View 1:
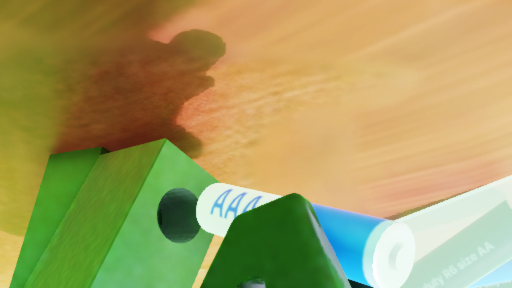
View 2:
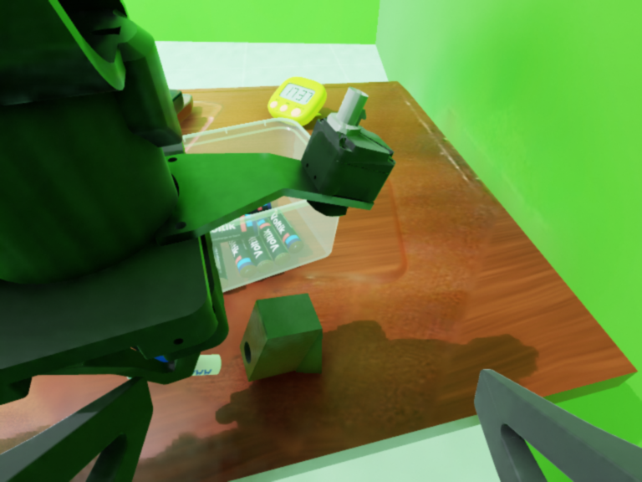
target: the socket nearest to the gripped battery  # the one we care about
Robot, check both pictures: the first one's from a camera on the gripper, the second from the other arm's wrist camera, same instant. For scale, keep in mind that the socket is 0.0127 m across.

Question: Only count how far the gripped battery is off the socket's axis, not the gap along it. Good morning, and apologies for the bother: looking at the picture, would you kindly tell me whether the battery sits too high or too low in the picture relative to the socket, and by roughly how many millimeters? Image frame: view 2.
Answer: Too low, by 3 mm
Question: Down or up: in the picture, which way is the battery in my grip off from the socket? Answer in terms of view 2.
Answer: down
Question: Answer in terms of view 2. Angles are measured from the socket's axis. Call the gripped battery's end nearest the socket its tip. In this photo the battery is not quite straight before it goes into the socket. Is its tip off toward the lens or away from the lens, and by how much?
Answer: Away from the lens, 10°
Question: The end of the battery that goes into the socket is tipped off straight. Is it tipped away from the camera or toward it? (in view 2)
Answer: away
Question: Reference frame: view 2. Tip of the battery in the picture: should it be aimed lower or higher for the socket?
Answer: higher
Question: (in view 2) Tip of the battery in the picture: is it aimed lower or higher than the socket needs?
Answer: lower
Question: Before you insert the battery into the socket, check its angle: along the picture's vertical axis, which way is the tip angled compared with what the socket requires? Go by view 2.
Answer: Down
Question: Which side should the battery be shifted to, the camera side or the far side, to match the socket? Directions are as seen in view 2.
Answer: The far side, 3 mm.
